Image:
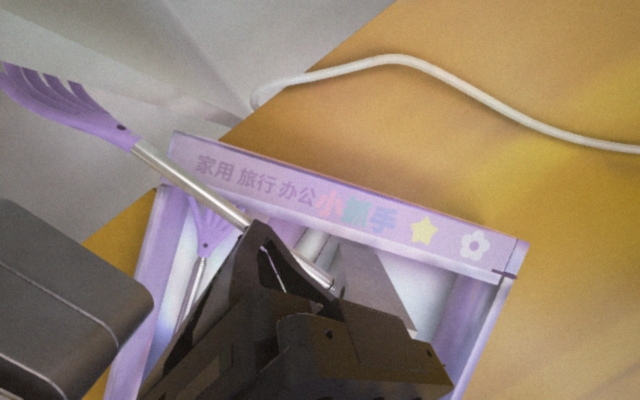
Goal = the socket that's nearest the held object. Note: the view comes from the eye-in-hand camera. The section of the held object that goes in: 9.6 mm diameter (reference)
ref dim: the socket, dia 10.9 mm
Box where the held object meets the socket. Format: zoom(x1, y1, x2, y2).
zoom(260, 240, 360, 340)
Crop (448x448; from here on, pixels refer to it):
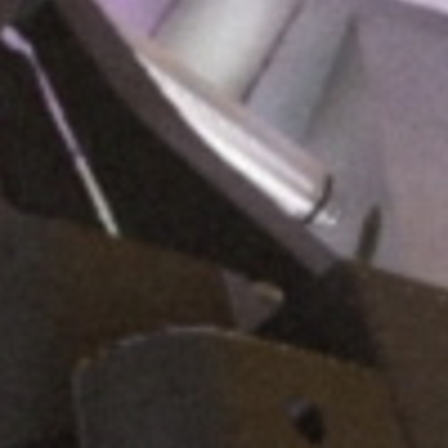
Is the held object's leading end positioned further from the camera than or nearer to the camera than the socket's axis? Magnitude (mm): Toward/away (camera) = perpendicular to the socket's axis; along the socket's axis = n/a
Can't tell exactly from this view: probably between 8 mm nearer and 4 mm further. A closer look or another angle would help.
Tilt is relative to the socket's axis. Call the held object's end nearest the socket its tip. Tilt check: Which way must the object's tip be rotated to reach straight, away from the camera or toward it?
The tip must be rotated 15° toward the camera.
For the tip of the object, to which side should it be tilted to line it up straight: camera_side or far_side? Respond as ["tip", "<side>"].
["tip", "camera_side"]
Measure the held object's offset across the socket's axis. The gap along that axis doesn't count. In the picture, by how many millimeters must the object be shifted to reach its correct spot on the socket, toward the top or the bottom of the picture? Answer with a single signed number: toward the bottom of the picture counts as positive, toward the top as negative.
+2 mm
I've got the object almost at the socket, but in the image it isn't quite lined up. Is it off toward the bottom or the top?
top
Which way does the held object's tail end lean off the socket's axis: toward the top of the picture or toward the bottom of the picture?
up
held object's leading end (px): [337, 216]
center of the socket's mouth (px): [367, 242]
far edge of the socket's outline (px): [358, 239]
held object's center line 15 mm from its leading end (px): [257, 160]
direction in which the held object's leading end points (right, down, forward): [0.76, 0.60, 0.23]
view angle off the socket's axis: 76°
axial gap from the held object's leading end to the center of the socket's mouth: 5 mm
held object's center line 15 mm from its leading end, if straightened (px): [239, 184]
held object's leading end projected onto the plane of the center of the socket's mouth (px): [371, 227]
